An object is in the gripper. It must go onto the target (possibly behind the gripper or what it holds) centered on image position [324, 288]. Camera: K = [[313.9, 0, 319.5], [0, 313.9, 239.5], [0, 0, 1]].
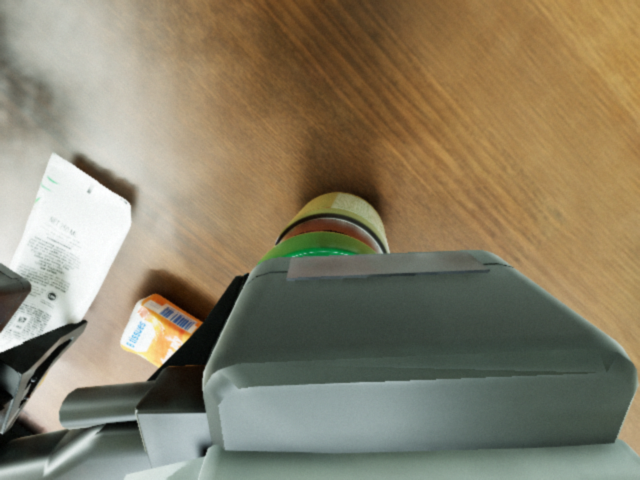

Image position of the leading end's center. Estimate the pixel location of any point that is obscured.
[321, 301]
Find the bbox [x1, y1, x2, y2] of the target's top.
[265, 229, 387, 340]
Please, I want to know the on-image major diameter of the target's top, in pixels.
124 px
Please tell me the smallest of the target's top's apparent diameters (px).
109 px
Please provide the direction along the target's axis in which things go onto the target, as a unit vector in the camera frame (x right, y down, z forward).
[0.14, -0.33, 0.93]
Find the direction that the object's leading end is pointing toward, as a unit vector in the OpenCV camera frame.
[-0.02, -0.34, 0.94]
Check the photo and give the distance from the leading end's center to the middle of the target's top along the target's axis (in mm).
9.6 mm
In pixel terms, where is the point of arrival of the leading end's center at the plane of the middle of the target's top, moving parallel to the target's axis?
[324, 291]
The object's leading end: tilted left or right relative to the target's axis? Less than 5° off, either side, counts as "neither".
Left
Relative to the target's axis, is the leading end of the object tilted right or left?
Left
